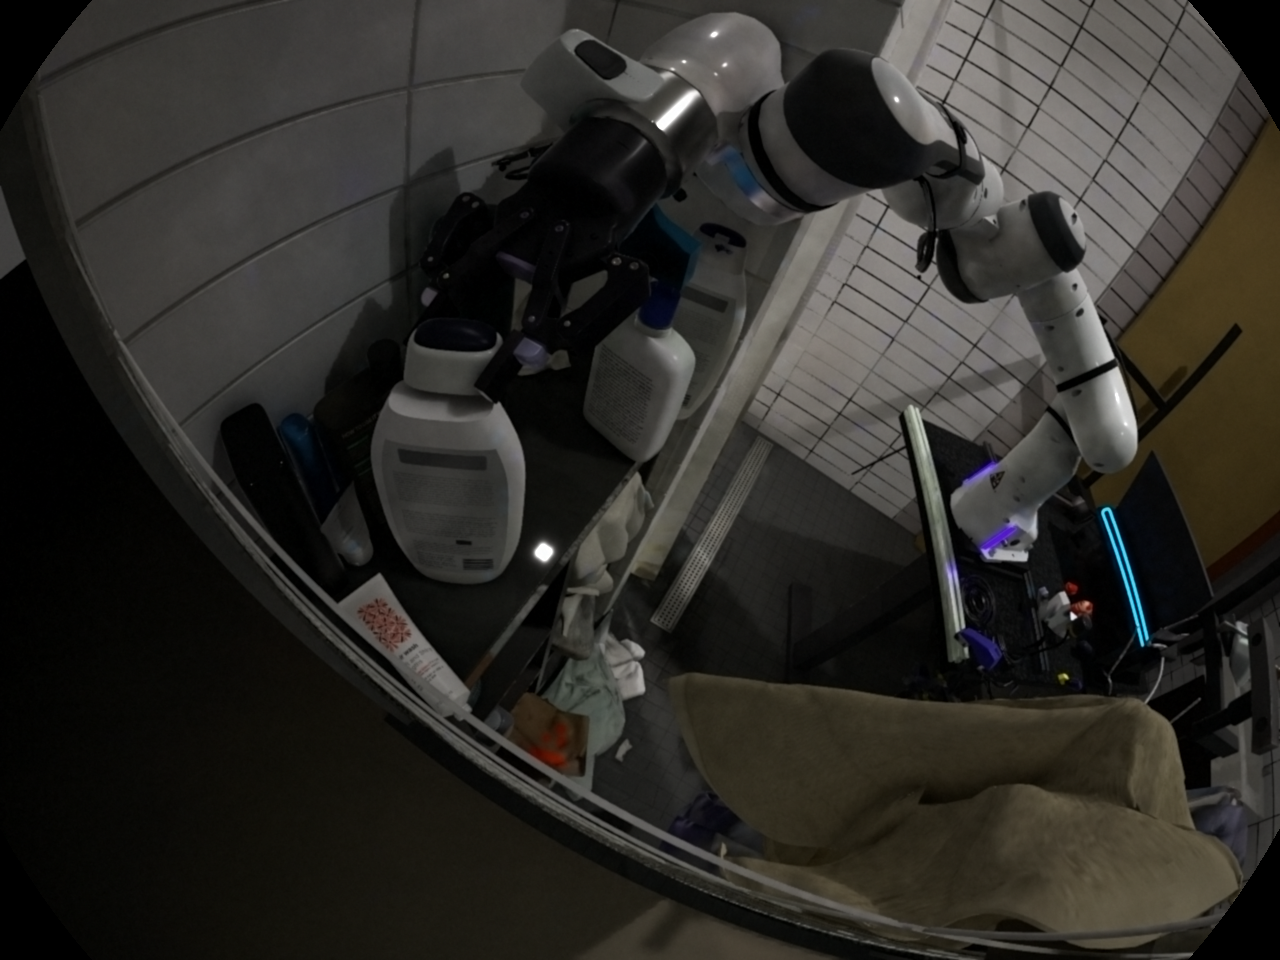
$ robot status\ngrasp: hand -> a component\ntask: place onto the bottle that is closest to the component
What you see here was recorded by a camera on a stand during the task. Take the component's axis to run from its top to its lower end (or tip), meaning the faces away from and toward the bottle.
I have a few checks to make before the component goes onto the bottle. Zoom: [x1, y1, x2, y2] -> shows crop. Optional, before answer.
[340, 250, 550, 460]
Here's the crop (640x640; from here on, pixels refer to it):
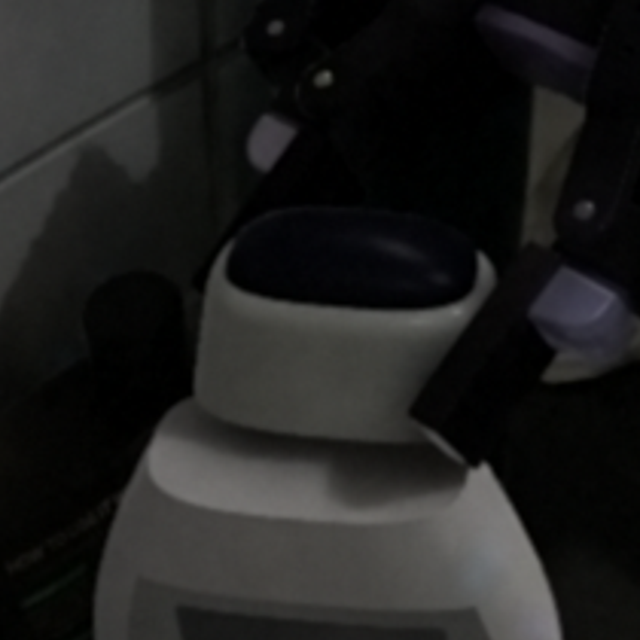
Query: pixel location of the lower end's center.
[352, 380]
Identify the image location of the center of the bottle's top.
[308, 452]
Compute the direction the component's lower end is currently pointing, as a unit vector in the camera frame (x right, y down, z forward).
[-0.24, 0.62, 0.75]
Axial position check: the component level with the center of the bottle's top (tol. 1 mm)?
No
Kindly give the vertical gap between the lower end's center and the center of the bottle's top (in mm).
5.9
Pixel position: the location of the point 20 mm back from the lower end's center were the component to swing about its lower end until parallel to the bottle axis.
[350, 297]
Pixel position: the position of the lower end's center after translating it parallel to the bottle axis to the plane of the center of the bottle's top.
[353, 403]
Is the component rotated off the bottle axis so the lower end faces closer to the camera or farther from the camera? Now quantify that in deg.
3° closer
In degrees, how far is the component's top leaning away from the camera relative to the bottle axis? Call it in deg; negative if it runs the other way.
3
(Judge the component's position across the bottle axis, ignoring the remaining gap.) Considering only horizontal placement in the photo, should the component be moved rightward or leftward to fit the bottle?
It should be moved leftward.
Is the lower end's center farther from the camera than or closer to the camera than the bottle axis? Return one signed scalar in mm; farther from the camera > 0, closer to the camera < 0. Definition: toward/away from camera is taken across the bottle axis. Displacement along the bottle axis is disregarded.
11.9
